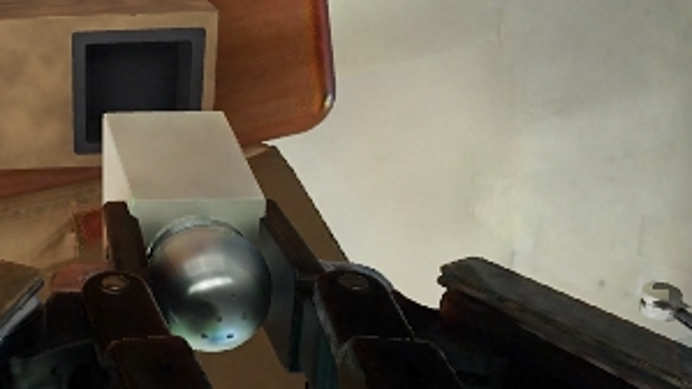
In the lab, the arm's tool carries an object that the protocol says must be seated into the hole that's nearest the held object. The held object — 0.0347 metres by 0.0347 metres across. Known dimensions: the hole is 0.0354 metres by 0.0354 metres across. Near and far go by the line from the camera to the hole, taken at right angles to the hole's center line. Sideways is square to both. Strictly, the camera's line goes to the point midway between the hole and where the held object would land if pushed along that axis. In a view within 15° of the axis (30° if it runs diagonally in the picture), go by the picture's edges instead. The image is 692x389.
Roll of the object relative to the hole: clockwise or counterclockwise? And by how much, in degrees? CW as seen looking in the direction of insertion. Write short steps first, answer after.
Across its leading end, its midline runs from (102, 167) to (220, 166)
Matched to the hole, that would run from (102, 167) to (220, 165)
So it's rolled about 0°
Final answer: 0 degrees
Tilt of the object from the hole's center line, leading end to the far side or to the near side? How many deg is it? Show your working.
Leading end at (161, 166)
50 mm back along its center line: (191, 245)
If it were straight, that would be at (198, 257)
The difference has a component of 13.2 px to the near side
At about 3.72 px/mm, that's 13.2 / 3.72 = 3.5 mm
Its rear end leans asin(3.5 / 50) = 4° that way, so its leading end points to the far side
Final answer: 4 degrees to the far side
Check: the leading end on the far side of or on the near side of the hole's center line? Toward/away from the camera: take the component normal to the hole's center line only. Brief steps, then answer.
Leading end at (161, 166), hole at (137, 93)
Gap along the axis ≈ 34.7 mm
Pushed straight in, it lands at (144, 124)
Its miss has a component of 31.5 px to the far side
Scale that way ≈ 2.73 px/mm
Offset = 31.5 / 2.73 = 11.5 mm
Final answer: far side
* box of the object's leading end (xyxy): [102, 109, 223, 220]
